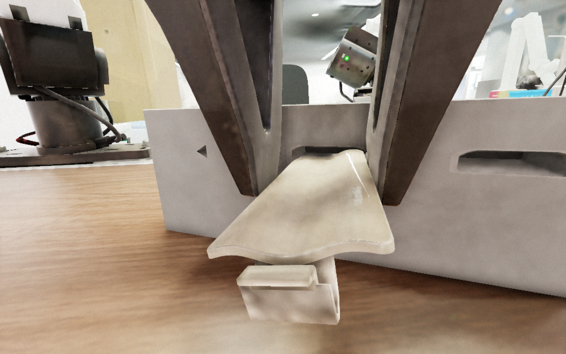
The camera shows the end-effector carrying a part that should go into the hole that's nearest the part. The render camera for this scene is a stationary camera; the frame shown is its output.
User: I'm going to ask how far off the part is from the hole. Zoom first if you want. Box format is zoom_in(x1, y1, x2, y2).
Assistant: zoom_in(210, 110, 420, 320)
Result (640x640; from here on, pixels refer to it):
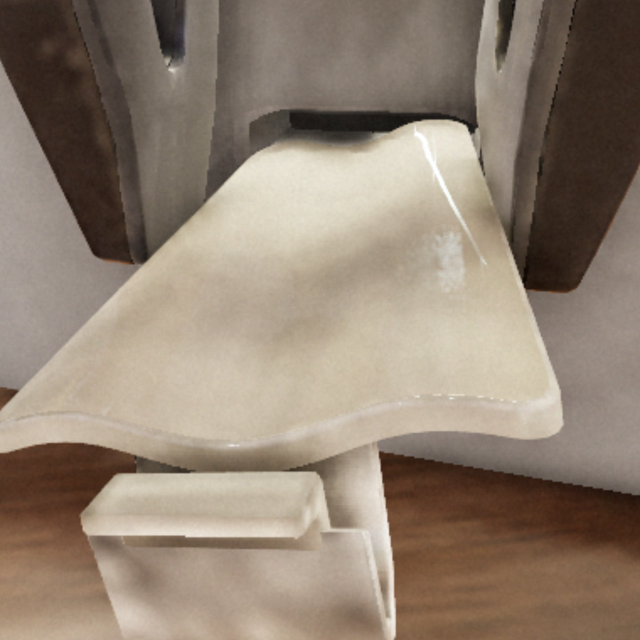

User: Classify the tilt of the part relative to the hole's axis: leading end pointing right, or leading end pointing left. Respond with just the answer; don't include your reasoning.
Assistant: left

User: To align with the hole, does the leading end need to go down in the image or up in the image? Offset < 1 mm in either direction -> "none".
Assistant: none

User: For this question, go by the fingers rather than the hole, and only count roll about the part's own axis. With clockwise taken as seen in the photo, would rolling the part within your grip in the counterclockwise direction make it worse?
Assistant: Yes

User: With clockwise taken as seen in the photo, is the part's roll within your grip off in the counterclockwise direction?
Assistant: Yes

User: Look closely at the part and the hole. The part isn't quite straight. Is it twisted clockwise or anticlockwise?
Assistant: anticlockwise
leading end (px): (356, 144)
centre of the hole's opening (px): (358, 140)
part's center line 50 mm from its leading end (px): (270, 366)
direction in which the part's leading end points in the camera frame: [0.25, -0.29, 0.92]
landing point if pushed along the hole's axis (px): (359, 140)
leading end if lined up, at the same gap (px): (355, 144)
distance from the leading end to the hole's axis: 0.0 mm
